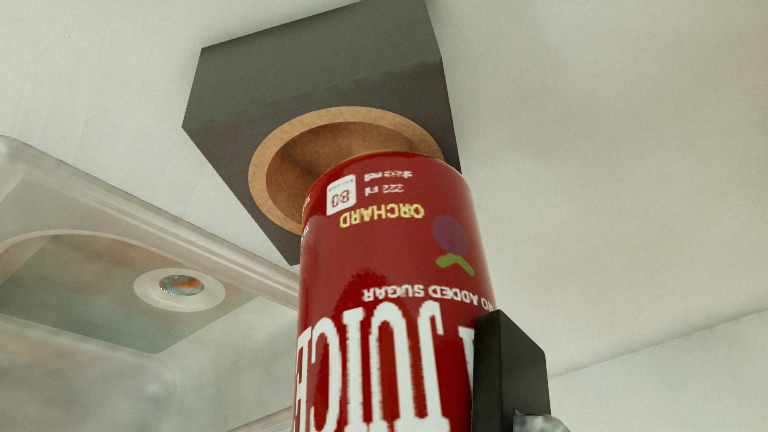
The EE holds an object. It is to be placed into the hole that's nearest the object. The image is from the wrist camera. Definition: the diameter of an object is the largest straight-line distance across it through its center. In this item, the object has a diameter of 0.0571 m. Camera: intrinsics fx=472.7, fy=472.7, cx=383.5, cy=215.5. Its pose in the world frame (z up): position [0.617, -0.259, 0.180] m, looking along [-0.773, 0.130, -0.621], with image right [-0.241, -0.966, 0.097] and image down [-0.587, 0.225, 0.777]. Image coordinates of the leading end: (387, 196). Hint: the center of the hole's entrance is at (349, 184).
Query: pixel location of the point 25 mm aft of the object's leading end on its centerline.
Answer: (392, 259)
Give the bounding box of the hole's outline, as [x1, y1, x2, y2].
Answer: [265, 121, 429, 233]
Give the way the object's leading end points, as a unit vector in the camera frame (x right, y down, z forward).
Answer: [-0.06, -0.81, 0.59]
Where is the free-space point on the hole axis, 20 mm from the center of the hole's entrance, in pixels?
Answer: (352, 229)
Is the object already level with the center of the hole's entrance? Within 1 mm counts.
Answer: no
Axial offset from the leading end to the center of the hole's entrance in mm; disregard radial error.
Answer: 8.0 mm
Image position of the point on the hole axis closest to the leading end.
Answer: (350, 201)
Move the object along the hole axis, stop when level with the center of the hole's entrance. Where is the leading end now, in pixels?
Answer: (384, 179)
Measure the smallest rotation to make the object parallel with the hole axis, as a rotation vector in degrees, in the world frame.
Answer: [3, 2, 0]
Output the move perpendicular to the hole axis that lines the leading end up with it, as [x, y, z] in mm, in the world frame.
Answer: [1.9, 12.7, 0.0]
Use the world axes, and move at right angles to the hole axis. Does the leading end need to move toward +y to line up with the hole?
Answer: yes
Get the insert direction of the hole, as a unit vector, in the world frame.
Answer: [0.00, 0.00, -1.00]
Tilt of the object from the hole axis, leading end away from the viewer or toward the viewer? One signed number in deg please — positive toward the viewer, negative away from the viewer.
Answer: 3
